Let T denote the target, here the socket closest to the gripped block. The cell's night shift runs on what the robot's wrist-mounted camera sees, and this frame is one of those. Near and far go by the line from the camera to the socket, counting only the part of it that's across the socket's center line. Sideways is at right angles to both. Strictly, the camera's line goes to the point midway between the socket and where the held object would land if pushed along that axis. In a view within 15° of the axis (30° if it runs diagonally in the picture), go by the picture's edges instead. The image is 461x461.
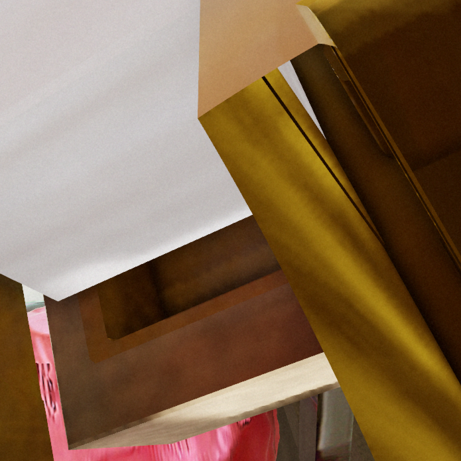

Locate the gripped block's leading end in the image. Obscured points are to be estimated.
(175, 179)

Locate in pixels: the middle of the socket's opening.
(217, 206)

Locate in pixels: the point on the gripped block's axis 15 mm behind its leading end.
(94, 111)

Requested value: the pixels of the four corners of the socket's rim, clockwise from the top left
(78, 201), (332, 61), (410, 213), (108, 343)

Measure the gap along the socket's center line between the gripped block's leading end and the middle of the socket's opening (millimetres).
6.4

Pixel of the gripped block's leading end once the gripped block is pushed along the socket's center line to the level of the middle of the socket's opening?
(201, 195)

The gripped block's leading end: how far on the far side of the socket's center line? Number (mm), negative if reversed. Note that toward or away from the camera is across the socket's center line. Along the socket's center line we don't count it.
2.7

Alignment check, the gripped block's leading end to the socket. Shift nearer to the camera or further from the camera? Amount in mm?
2.7 mm nearer

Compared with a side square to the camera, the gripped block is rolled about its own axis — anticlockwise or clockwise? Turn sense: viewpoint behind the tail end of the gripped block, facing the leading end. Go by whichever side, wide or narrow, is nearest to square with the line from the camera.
Clockwise

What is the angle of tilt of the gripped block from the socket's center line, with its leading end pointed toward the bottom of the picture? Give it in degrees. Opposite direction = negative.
7

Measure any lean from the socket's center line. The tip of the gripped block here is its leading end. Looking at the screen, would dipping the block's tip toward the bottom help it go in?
No

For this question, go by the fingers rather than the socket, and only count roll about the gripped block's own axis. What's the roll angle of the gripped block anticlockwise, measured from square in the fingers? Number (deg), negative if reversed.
-2

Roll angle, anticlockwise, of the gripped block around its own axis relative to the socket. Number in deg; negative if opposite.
-1

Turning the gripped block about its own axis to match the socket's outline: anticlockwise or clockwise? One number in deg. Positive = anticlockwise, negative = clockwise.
1

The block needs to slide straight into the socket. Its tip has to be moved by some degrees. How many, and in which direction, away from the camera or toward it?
8 degrees, away from the camera.

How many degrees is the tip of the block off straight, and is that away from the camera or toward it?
8°, toward the camera

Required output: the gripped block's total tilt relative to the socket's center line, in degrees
10
